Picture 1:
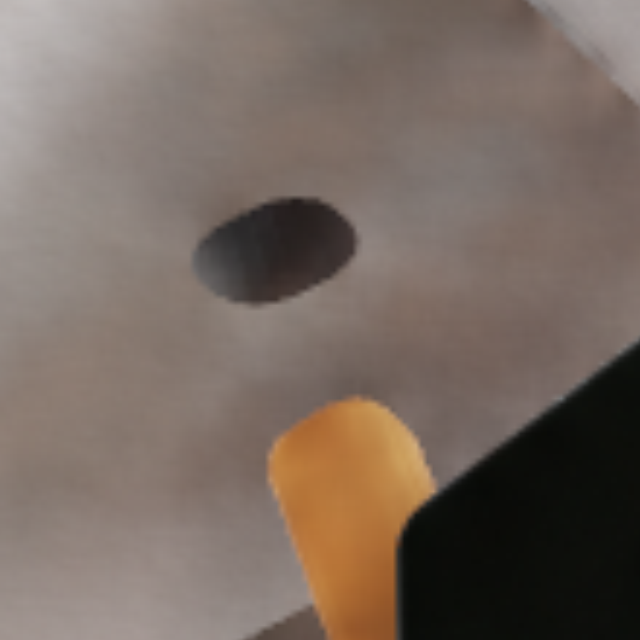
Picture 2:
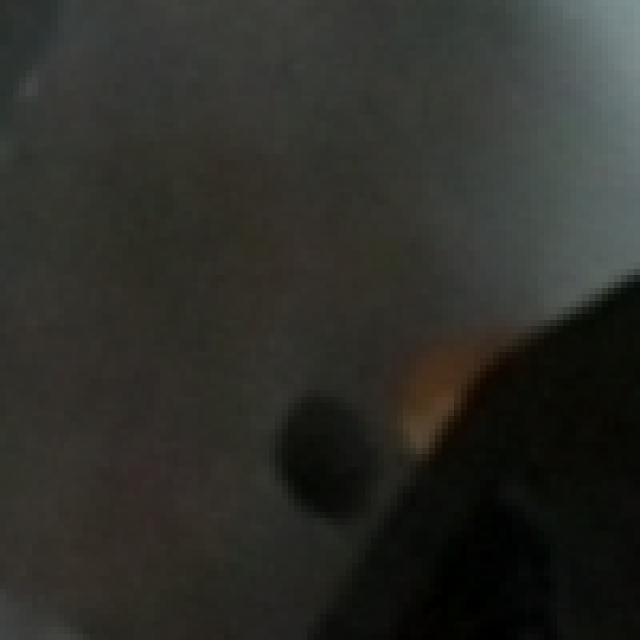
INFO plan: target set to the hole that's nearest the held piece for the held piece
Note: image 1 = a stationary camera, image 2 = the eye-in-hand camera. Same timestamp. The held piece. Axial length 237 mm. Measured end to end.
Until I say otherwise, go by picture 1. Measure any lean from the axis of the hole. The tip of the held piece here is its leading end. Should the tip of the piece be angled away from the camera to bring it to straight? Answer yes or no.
no
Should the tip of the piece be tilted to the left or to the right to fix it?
The tip should be tilted to the right.
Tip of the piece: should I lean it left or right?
Right.
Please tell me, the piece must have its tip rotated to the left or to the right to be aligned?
To the right.
